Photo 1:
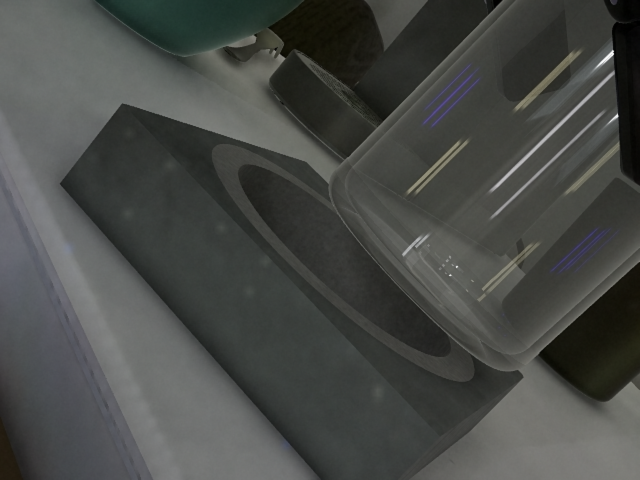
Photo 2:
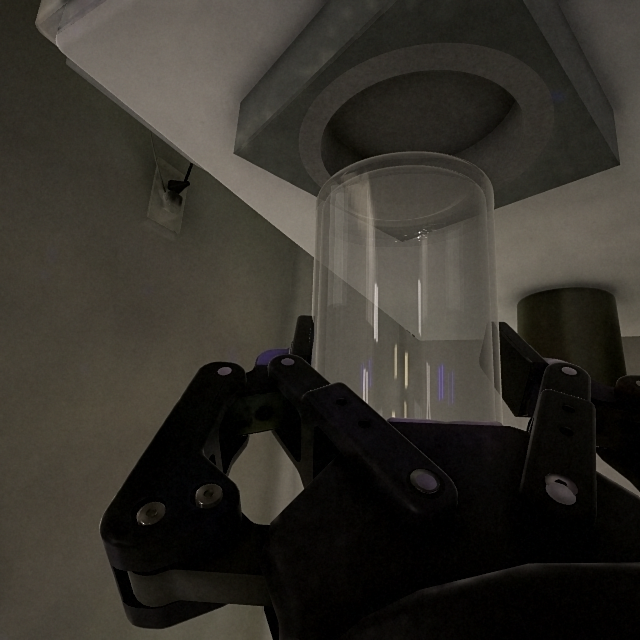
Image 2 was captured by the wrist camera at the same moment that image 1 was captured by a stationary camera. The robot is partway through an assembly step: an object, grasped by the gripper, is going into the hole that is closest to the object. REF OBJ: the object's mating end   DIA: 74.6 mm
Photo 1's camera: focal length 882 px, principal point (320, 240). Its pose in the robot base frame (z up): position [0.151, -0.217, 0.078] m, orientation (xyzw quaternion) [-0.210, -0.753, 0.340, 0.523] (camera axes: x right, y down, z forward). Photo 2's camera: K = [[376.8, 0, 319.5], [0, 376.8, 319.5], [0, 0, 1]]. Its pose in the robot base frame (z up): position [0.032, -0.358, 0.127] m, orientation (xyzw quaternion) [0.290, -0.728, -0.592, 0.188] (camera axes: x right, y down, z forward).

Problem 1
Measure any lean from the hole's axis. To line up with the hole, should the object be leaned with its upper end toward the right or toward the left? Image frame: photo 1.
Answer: Its upper end should be leaned toward the left.

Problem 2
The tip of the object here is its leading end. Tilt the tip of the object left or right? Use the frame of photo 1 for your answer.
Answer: Right
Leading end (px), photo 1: (413, 281)

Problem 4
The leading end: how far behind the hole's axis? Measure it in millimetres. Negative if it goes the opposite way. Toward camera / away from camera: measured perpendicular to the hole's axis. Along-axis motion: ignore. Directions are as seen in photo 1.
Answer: 6.9
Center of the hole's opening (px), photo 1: (347, 256)

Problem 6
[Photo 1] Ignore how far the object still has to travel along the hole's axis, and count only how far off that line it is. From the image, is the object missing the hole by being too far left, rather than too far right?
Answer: No
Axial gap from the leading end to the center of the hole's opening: 5.9 mm
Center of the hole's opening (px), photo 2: (416, 154)
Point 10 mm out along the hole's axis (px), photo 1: (371, 229)
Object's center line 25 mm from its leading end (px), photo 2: (400, 248)
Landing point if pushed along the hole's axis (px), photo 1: (398, 296)
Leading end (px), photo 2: (400, 193)
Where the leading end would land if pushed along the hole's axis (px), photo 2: (400, 182)
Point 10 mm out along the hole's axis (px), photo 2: (415, 176)
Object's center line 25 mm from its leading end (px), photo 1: (478, 218)

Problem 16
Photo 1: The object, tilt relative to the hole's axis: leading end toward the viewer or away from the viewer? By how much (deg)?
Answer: Toward, 4 deg

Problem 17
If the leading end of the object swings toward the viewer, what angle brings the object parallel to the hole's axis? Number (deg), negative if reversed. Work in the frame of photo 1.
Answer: -4

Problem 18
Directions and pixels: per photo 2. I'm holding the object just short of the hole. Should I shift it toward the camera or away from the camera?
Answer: I should shift it toward the camera.

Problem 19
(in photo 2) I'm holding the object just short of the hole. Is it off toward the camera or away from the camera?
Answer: It's off away from the camera.
